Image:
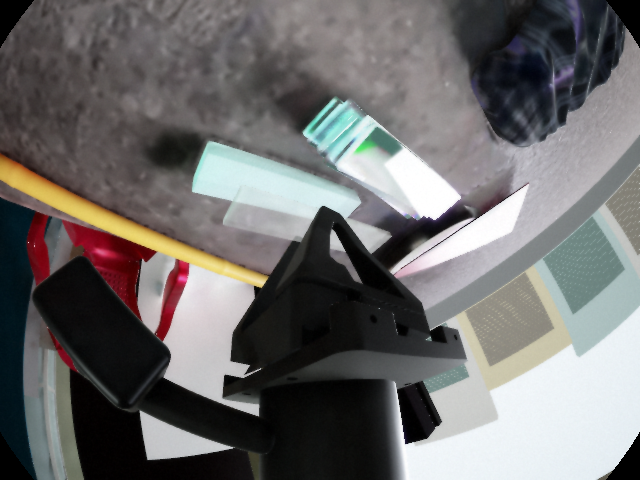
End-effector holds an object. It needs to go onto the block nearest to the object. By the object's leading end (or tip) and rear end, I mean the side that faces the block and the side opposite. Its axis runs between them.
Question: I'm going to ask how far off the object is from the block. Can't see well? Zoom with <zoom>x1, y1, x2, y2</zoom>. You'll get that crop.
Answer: <zoom>120, 0, 480, 360</zoom>
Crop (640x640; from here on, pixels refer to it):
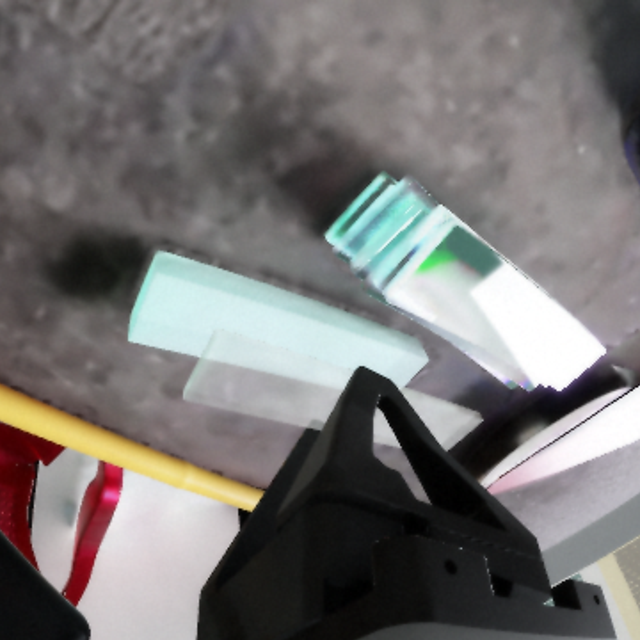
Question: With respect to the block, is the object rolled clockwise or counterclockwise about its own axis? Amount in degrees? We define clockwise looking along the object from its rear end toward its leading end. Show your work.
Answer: Across its leading end, its midline runs from (332, 424) to (376, 376)
Matched to the block, that would run from (332, 424) to (376, 376)
So it's rolled about 0°
Answer: 0°
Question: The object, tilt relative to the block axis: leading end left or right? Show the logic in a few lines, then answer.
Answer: Leading end at (353, 401)
10 mm back along its center line: (360, 423)
If it were straight, that would be at (361, 423)
The difference has a component of 1.2 px left
At about 2.84 px/mm, that's 1.2 / 2.84 = 0.4 mm
Its rear end leans asin(0.4 / 10) = 2° that way, so its leading end points right
Answer: Right
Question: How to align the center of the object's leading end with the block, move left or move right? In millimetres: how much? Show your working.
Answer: Leading end at (353, 401), block at (296, 349)
Gap along the axis ≈ 24.2 mm
Pushed straight on, it lands at (336, 355)
Its miss has a component of 36.0 px right
Scale that way ≈ 2.59 px/mm
Offset = 36.0 / 2.59 = 13.9 mm
Answer: 13.9 mm left
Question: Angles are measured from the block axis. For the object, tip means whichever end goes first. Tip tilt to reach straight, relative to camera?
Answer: 2° toward the camera.
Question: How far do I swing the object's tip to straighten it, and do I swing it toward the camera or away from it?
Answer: 2°, toward the camera
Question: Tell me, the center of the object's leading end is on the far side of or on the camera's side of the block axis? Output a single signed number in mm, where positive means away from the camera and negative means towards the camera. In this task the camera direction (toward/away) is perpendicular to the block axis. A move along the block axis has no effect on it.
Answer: 10.4
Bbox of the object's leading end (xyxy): [183, 326, 479, 448]
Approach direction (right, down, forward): [-0.29, -0.79, 0.54]
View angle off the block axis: 46°
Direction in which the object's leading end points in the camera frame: [-0.24, -0.79, 0.57]
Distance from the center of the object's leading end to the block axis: 17.4 mm
